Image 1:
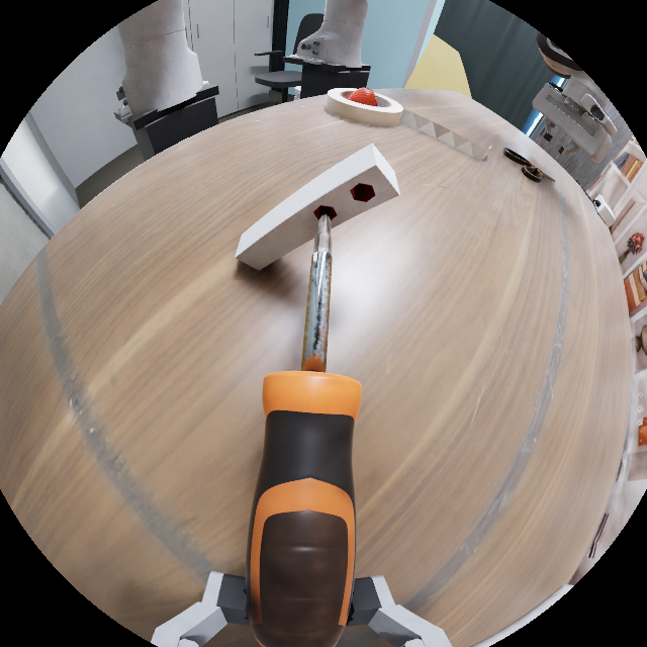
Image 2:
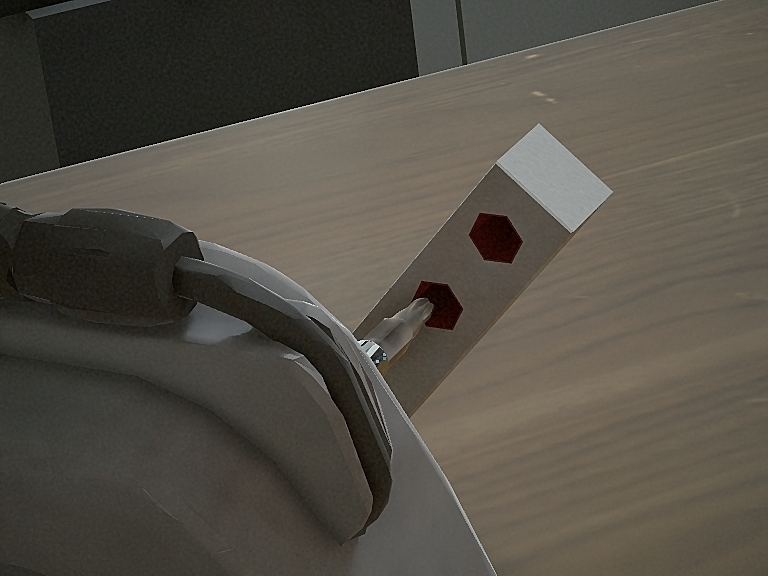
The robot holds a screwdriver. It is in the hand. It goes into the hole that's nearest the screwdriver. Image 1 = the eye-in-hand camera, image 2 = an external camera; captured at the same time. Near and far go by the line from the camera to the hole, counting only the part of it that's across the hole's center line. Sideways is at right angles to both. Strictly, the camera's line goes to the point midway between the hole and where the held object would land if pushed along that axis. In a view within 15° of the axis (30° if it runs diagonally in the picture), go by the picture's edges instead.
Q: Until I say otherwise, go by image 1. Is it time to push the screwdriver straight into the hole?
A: No. Move the screwdriver 2 mm away from the camera. Then guide it straight in.
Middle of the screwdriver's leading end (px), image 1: (325, 215)
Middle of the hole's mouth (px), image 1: (325, 213)
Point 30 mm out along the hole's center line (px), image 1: (321, 263)
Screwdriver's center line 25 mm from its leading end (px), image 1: (322, 258)
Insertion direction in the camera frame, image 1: [0.06, -0.93, 0.37]
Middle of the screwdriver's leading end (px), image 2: (427, 303)
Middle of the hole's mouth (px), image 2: (437, 305)
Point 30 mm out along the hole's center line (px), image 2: (366, 373)
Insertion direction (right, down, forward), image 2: [0.46, -0.42, 0.78]
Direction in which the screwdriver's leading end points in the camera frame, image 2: [0.46, -0.42, 0.78]
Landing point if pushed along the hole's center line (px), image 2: (436, 295)
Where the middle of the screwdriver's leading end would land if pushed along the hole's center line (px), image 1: (325, 210)
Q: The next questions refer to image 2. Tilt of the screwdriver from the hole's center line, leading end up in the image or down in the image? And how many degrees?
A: 0°
